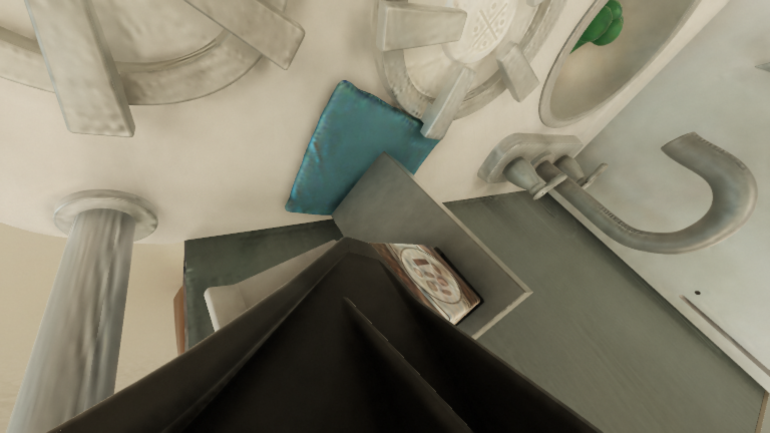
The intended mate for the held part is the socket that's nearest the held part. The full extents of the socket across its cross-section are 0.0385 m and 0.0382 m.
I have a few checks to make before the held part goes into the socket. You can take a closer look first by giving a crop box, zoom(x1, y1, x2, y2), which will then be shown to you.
zoom(360, 210, 530, 380)
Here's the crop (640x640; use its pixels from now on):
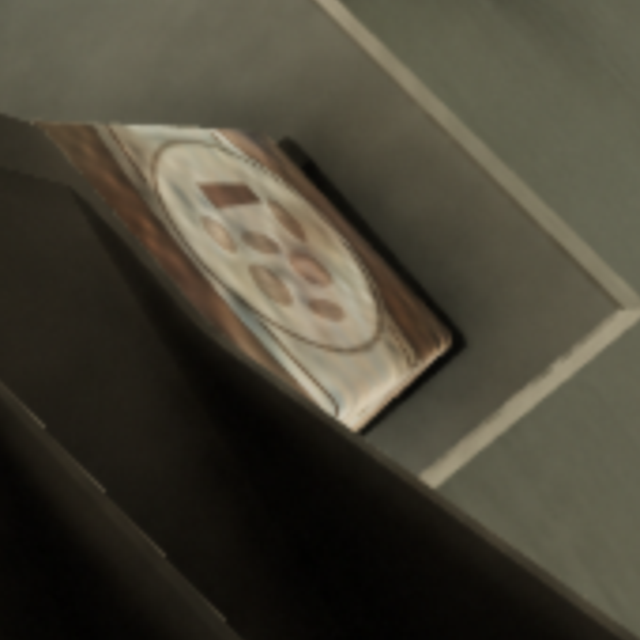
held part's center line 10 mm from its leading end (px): [229, 327]

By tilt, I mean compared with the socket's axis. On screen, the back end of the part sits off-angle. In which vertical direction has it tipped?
Down

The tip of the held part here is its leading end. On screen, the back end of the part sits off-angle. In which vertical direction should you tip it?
Up
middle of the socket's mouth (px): [279, 318]
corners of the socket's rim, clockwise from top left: [288, 132], [471, 343], [269, 519], [126, 298]
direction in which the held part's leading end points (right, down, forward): [0.56, 0.11, 0.82]
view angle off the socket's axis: 25.0°
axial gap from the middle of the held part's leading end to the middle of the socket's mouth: 6.5 mm
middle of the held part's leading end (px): [260, 317]
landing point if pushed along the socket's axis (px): [280, 316]
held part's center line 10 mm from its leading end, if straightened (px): [227, 318]
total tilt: 7.1°
